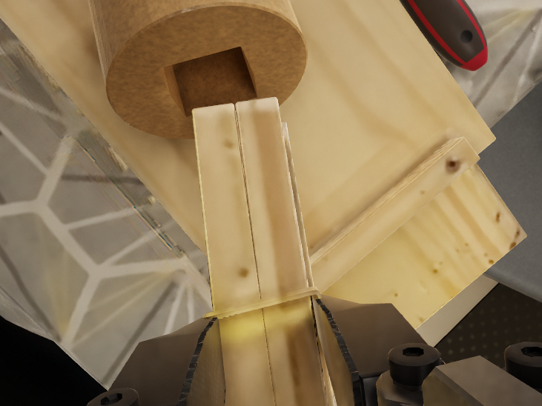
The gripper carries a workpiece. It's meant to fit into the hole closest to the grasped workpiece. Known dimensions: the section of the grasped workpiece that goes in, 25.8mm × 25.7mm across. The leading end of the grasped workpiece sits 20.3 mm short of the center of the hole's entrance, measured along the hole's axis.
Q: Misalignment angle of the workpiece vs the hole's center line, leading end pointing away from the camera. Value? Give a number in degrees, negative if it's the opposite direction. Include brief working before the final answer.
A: Leading end at (243, 125)
50 mm back along its center line: (266, 291)
If it were straight, that would be at (293, 285)
The difference has a component of 0.2 px away from the camera
At about 0.7 px/mm, that's 0.2 / 0.7 = 0.3 mm
Its tail end leans asin(0.3 / 50) = 0° that way
=> 0
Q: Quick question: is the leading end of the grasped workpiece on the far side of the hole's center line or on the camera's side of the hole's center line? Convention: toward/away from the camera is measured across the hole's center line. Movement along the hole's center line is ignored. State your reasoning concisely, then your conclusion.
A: Leading end at (243, 125), hole at (212, 84)
Gap along the axis ≈ 20.3 mm
Pushed straight in, it lands at (225, 70)
Its miss has a component of 9.4 px towards the camera
Scale that way ≈ 2.0 px/mm
Offset = 9.4 / 2.0 = 4.7 mm
=> camera's side
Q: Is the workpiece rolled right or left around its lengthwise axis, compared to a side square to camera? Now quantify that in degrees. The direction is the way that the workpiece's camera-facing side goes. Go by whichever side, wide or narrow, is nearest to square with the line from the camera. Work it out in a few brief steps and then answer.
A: Across its leading end, its midline runs from (199, 131) to (285, 118)
Square to the camera, that would run from (199, 130) to (285, 119)
So it's rolled about 1° left
=> left, 1°
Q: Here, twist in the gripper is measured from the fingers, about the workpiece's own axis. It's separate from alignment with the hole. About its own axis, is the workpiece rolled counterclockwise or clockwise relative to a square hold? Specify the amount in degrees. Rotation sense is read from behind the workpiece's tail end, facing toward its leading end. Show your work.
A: Across its leading end, its midline runs from (199, 131) to (285, 118)
Square in the fingers, that would run from (199, 131) to (285, 118)
So it's rolled about 0°
=> 0°
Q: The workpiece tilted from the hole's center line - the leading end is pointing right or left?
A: right
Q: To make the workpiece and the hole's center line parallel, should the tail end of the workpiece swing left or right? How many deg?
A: right, 8°
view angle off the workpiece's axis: 60°
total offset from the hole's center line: 7.1 mm
